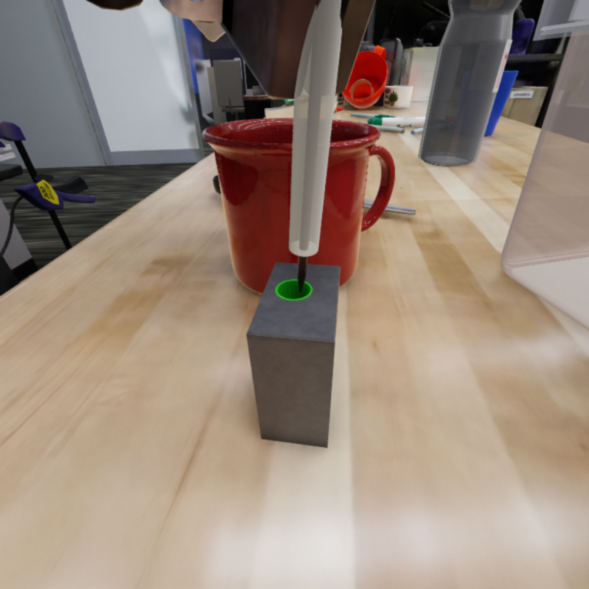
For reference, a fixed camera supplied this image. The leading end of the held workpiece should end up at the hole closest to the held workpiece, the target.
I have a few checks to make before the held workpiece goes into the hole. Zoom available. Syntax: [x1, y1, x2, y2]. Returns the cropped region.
[240, 210, 360, 330]
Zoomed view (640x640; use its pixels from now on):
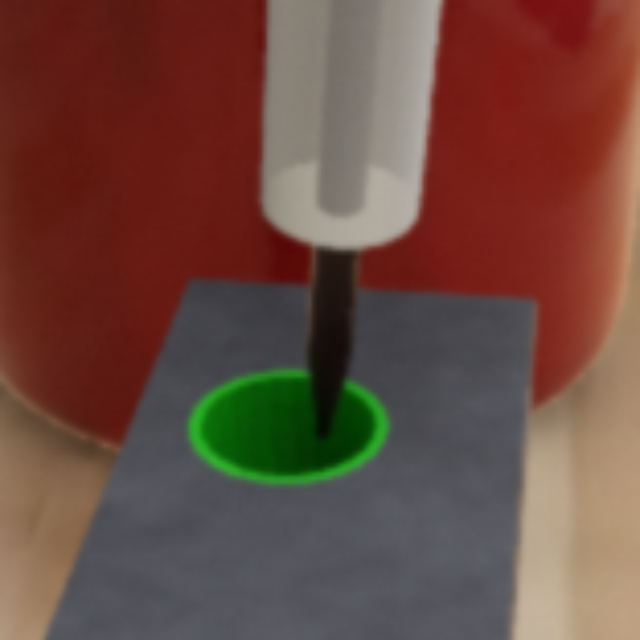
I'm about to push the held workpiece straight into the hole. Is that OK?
Not yet. Swing the held workpiece's top 3.7° left and 6.7° away from the camera, pivoting on its bottom. Shift the held workpiece 2.0 mm left and 1.5 mm away from the camera. Then push it straight in.
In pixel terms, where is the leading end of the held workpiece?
(322, 435)
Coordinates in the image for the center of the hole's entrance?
(288, 424)
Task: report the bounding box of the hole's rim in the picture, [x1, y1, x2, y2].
[200, 376, 376, 476]
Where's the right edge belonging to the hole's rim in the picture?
(376, 422)
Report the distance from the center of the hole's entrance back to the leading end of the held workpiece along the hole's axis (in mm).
0.2 mm
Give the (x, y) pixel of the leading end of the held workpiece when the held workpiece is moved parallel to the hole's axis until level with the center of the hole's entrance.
(322, 438)
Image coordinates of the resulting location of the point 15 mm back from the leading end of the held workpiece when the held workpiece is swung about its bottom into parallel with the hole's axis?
(320, 202)
